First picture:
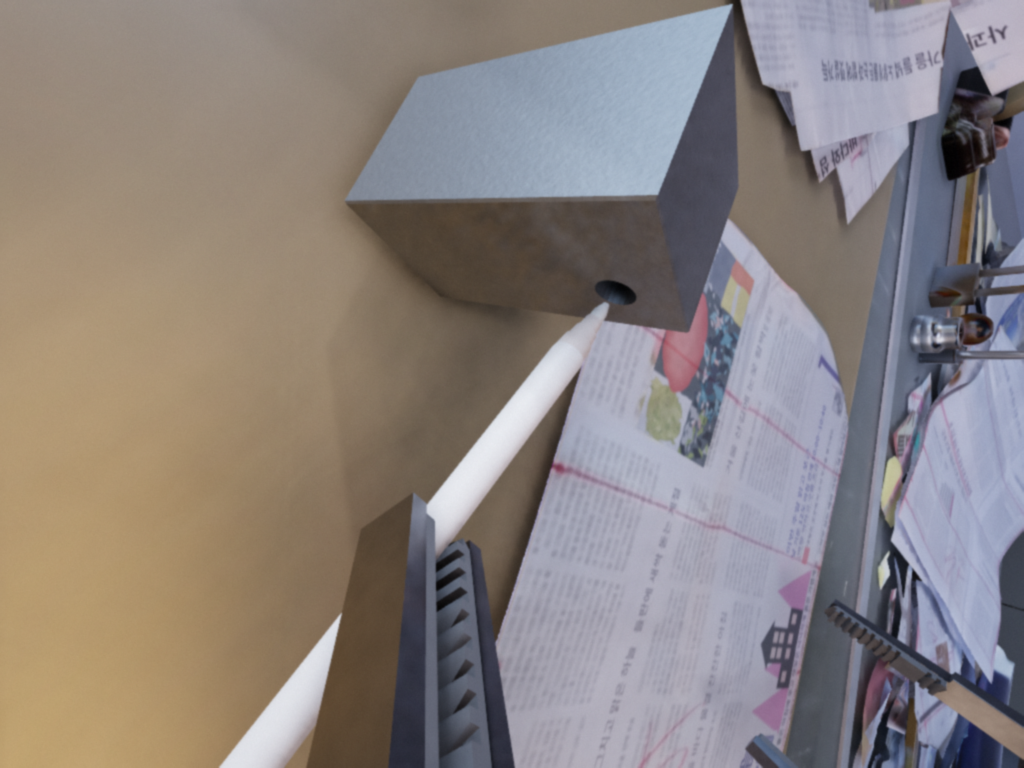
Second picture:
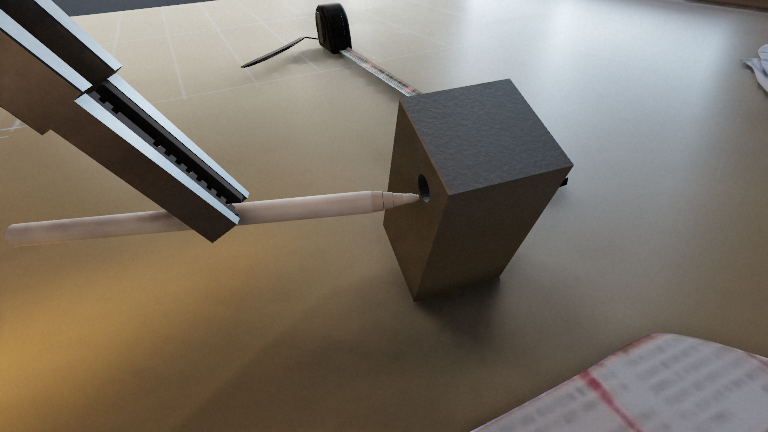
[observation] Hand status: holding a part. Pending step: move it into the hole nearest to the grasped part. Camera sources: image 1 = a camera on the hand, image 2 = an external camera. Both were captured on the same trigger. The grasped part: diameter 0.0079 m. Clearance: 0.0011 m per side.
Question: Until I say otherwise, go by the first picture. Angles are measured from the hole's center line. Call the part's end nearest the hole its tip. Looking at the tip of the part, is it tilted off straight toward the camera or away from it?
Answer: Away
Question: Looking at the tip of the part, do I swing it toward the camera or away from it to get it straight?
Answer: Toward
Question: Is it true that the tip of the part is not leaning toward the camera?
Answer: Yes
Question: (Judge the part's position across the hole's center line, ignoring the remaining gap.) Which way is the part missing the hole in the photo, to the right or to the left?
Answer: It's missing it to the left.
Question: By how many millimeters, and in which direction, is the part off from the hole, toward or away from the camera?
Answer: 2.8 mm away from the camera
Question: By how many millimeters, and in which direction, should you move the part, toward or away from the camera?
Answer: 2.8 mm toward the camera
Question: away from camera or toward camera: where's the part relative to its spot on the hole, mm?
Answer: away from camera, 2.8 mm
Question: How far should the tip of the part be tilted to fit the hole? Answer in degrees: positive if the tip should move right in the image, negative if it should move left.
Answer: -12.9°
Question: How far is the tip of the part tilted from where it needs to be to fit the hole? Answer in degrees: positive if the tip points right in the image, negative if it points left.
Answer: +12.9°
